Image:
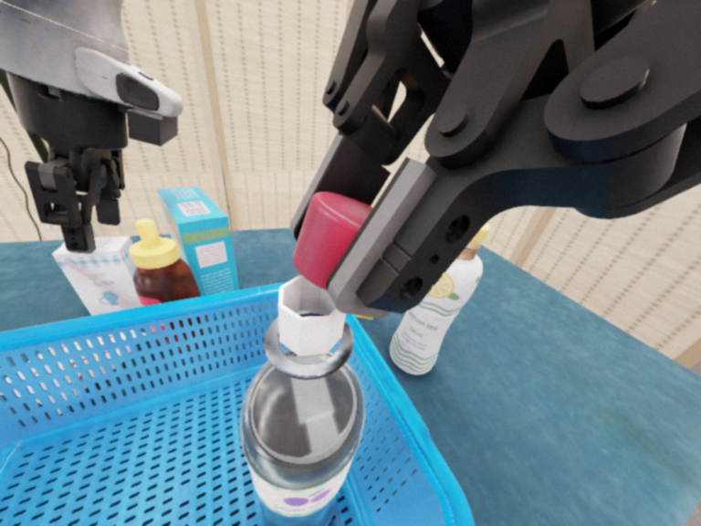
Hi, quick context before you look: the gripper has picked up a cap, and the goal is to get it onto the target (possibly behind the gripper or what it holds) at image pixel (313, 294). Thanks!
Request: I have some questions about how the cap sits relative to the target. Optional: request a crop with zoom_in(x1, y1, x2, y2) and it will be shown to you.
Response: zoom_in(240, 180, 410, 350)
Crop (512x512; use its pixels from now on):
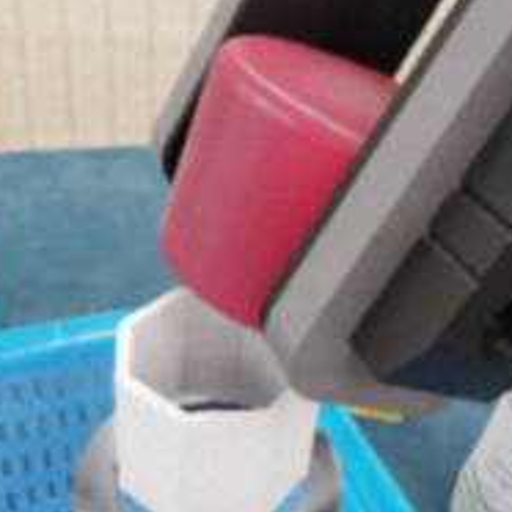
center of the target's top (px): (220, 346)
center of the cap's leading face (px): (290, 266)
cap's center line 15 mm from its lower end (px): (342, 145)
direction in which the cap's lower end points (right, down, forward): [-0.37, 0.83, 0.42]
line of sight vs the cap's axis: 63°
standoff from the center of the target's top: 10 mm
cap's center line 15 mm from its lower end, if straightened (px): (306, 142)
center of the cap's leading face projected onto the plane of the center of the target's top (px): (282, 335)

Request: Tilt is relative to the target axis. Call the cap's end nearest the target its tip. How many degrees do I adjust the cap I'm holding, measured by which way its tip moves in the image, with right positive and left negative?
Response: 14°

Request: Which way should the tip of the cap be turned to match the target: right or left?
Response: Right

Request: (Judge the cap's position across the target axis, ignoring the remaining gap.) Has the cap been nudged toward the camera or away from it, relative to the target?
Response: Away from it

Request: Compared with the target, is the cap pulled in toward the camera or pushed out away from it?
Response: Pushed out

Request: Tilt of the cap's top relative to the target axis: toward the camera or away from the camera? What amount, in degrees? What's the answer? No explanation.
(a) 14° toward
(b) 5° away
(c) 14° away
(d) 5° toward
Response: b
